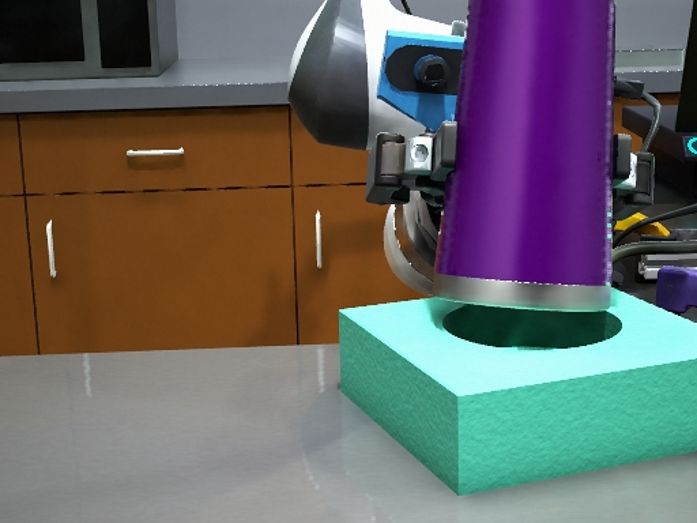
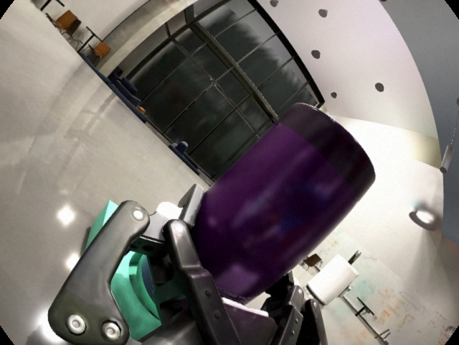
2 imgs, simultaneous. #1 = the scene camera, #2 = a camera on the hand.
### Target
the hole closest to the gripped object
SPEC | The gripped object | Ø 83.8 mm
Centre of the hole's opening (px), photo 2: [171, 286]
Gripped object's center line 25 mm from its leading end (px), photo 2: [198, 272]
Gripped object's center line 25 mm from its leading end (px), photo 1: [523, 250]
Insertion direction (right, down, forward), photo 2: [-0.71, 0.71, 0.03]
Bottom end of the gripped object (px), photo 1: [520, 303]
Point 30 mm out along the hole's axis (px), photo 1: [531, 261]
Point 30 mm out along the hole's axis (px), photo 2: [193, 267]
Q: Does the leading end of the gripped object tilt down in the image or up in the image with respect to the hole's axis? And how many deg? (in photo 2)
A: 1° up
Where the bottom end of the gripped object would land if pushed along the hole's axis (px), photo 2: [175, 290]
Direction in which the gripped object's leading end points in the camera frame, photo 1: [-0.06, 1.00, 0.05]
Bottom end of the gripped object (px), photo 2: [181, 285]
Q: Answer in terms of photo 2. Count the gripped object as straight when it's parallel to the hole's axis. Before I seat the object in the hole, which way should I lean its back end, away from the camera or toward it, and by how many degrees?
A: Away from the camera, by 12 degrees.
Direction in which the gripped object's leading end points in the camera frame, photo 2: [-0.66, 0.72, 0.23]
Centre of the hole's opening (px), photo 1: [531, 322]
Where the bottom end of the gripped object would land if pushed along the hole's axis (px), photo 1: [520, 321]
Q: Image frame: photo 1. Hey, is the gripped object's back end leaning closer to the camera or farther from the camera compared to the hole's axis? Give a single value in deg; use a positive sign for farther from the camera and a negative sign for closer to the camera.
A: 12
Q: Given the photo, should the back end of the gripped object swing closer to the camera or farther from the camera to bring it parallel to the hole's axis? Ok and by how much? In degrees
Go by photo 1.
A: 12° closer
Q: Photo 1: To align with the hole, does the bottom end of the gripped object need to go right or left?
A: Right
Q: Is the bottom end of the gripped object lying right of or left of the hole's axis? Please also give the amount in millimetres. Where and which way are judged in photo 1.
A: 5.3 mm left
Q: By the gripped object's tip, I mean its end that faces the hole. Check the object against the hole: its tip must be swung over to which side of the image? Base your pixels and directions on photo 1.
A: Right
